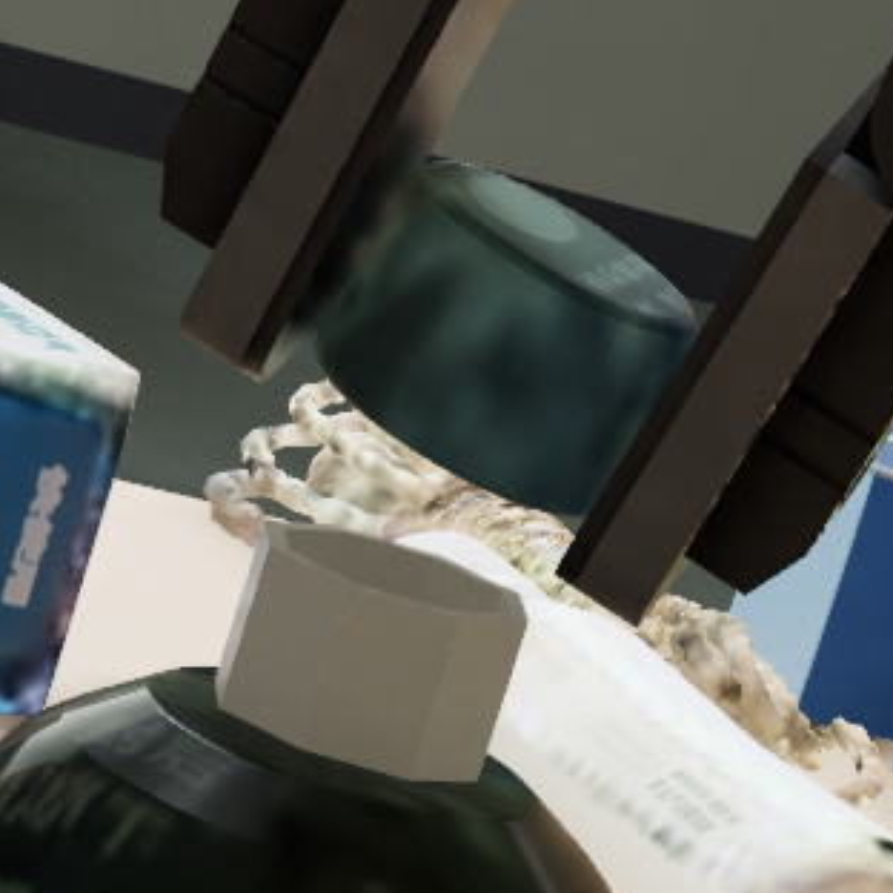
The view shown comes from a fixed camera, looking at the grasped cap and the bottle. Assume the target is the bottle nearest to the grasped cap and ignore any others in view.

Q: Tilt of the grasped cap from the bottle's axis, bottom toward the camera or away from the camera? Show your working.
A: If it were straight, the grasped cap would be seen about 80° from end-on
It's seen about 76° from end-on
Its upper end leans 80 - 76 = 4° toward the camera, so its bottom points away from the camera
So: Away
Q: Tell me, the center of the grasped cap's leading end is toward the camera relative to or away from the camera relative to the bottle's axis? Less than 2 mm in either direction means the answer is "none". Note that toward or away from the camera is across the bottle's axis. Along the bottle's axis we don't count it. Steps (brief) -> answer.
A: Bottom at (453, 430), bottle at (396, 570)
Gap along the axis ≈ 9.3 mm
Pushed straight on, it lands at (412, 555)
Its miss has a component of 18.9 px away from the camera
Scale that way ≈ 2.93 px/mm
Offset = 18.9 / 2.93 = 6.5 mm
So: Away
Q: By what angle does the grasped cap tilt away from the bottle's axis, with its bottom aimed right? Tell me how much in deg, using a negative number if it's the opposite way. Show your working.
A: Bottom at (453, 430)
10 mm back along its center line: (524, 308)
If it were straight, that would be at (496, 294)
The difference has a component of 30.8 px right
At about 14.53 px/mm, that's 30.8 / 14.53 = 2.1 mm
Its upper end leans asin(2.1 / 10) = 12° that way, so its bottom points left
So: -12
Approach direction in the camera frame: [-0.30, 0.94, 0.16]
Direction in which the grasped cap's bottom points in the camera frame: [-0.49, 0.84, 0.22]
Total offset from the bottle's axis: 6.5 mm
